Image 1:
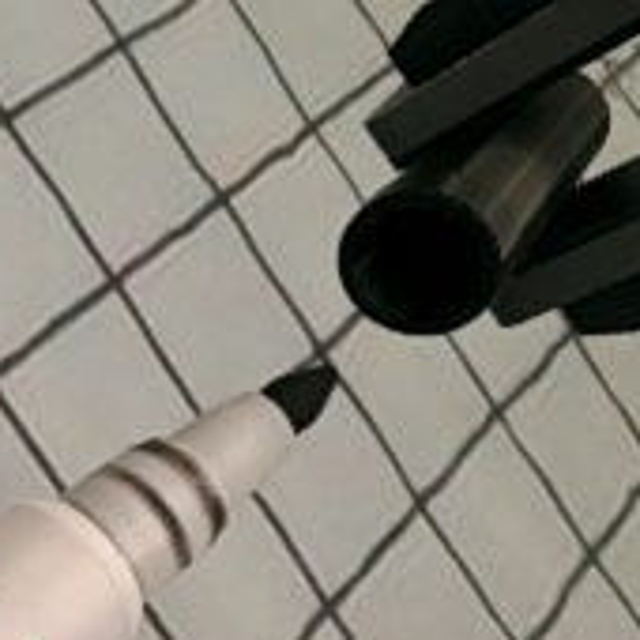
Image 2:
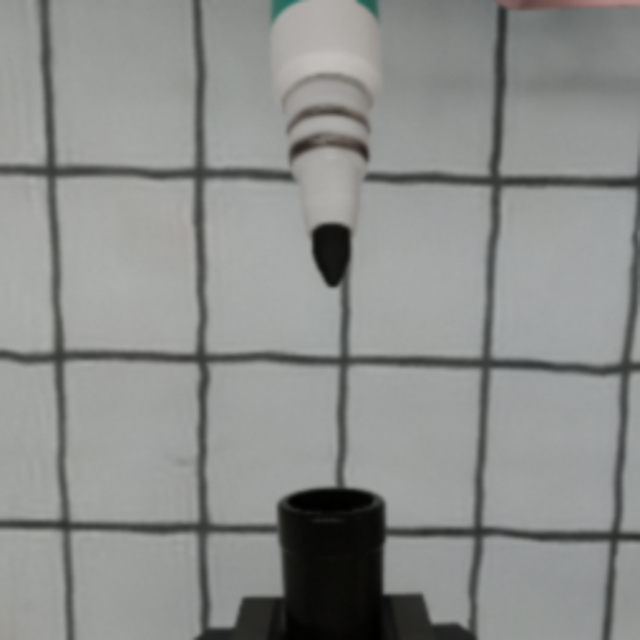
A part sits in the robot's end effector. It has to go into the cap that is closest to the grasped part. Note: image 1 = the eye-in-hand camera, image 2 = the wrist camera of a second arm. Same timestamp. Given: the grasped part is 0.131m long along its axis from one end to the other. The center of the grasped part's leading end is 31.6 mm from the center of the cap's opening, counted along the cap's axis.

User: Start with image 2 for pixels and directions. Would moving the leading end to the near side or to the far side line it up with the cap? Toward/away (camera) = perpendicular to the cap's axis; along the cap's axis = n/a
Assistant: Far side

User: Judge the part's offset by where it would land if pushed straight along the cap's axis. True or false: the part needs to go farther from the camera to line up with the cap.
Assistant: True

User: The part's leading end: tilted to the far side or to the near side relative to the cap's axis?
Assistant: Near side
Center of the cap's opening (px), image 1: (415, 267)
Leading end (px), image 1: (333, 370)
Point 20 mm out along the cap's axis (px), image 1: (342, 347)
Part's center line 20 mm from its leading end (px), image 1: (167, 498)
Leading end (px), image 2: (332, 285)
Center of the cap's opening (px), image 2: (331, 500)
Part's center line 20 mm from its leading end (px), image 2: (329, 158)
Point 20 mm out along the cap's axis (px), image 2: (327, 365)
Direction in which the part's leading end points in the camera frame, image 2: [0.02, 0.95, -0.30]
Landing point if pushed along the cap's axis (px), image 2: (338, 509)
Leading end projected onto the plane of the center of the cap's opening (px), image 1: (450, 237)

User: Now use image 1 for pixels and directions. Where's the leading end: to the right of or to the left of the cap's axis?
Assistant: Right

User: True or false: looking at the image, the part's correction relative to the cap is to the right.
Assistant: False
